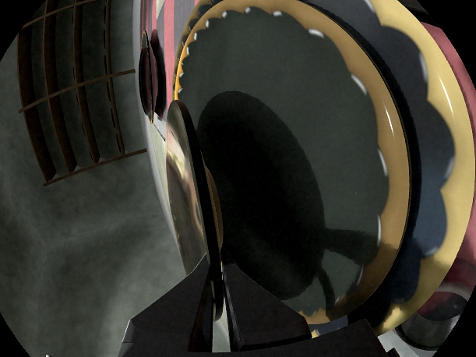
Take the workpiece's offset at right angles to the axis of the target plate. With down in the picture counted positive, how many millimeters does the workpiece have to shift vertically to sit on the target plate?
-26 mm
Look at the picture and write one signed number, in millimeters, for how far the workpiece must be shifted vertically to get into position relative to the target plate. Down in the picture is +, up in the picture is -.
-26 mm
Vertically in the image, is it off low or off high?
Low
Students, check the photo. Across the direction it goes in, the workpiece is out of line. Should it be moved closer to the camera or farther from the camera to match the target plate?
Closer
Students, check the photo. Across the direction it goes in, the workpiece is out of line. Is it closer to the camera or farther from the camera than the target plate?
Farther
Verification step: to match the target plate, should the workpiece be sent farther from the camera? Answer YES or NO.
NO
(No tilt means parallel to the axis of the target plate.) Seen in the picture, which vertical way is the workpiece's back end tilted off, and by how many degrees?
Up, 9.3°
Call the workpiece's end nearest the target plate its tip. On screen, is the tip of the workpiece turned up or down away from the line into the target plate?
down
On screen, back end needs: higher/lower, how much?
Lower, 9.3°
